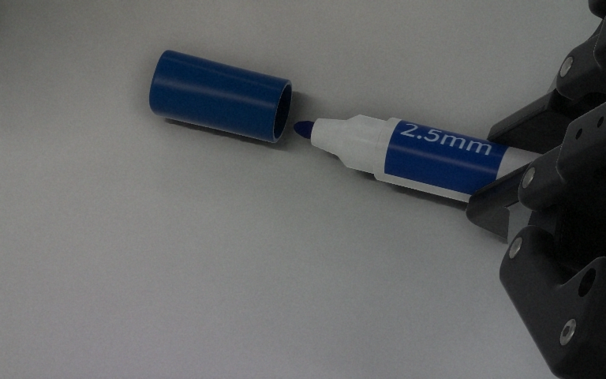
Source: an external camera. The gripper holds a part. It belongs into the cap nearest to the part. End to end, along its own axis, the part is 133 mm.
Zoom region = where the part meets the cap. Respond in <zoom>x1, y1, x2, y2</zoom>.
<zoom>230, 30, 400, 200</zoom>
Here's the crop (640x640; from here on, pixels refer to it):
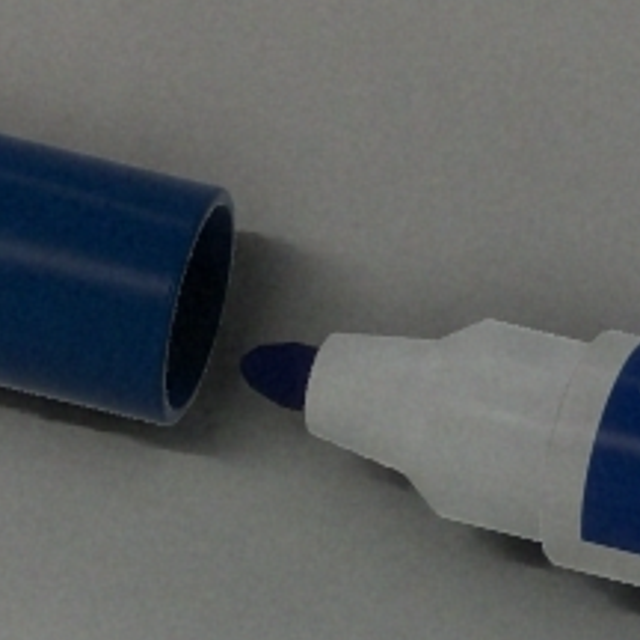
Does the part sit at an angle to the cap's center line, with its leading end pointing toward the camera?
No
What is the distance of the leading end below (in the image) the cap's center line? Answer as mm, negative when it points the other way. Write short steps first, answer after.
Leading end at (240, 362), cap at (199, 307)
Gap along the axis ≈ 3.7 mm
Pushed straight in, it lands at (187, 349)
Its miss has a component of 43.5 px down in the image
Scale that way ≈ 15.23 px/mm
Offset = 43.5 / 15.23 = 2.9 mm
Final answer: 2.9
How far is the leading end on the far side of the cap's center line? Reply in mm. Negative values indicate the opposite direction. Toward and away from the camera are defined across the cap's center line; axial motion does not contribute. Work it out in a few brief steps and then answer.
Leading end at (240, 362), cap at (199, 307)
Gap along the axis ≈ 3.7 mm
Pushed straight in, it lands at (187, 349)
Its miss has a component of 1.9 px toward the camera
Scale that way ≈ 3.23 px/mm
Offset = 1.9 / 3.23 = 0.6 mm
Final answer: -0.6
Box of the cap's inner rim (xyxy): [166, 205, 231, 409]
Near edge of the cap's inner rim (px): (177, 301)
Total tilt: 7°
